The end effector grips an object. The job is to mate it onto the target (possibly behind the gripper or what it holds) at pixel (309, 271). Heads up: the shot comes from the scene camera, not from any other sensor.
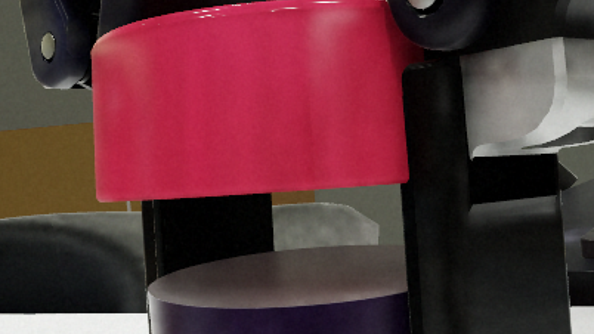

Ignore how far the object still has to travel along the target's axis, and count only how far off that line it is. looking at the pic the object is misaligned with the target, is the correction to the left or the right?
to the right
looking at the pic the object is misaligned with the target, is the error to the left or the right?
to the left
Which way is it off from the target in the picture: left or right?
Left
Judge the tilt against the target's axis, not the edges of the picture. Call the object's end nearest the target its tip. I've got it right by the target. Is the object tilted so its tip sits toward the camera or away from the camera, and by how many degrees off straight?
Tip toward the camera, 4°
